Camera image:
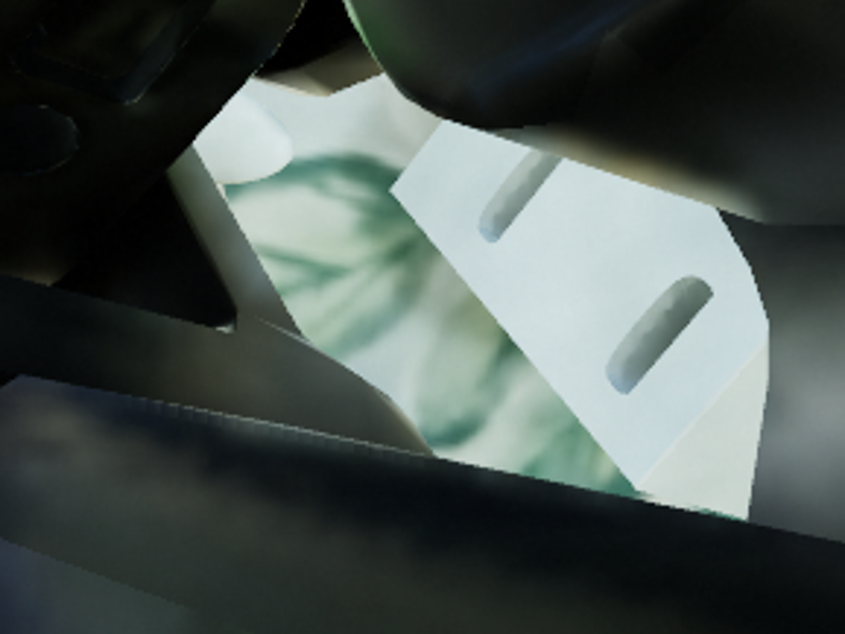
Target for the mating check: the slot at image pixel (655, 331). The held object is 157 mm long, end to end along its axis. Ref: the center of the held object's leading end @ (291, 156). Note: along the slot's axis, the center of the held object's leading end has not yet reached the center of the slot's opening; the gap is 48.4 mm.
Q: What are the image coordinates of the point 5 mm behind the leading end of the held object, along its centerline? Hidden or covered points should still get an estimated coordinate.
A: (244, 140)
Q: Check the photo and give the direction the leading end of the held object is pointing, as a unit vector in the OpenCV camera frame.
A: [0.88, 0.32, 0.35]
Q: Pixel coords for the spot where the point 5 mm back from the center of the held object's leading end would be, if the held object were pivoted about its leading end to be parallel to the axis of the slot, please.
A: (251, 140)
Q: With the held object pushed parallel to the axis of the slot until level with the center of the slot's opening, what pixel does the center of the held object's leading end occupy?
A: (601, 279)
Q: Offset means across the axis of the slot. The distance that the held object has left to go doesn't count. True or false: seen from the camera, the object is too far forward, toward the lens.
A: False
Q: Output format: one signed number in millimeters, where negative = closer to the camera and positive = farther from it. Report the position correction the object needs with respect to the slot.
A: -8.6
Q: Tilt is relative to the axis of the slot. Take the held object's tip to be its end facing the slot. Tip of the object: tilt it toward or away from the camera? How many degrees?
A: Away, 14.9°
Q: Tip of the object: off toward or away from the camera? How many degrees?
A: Toward, 14.9°
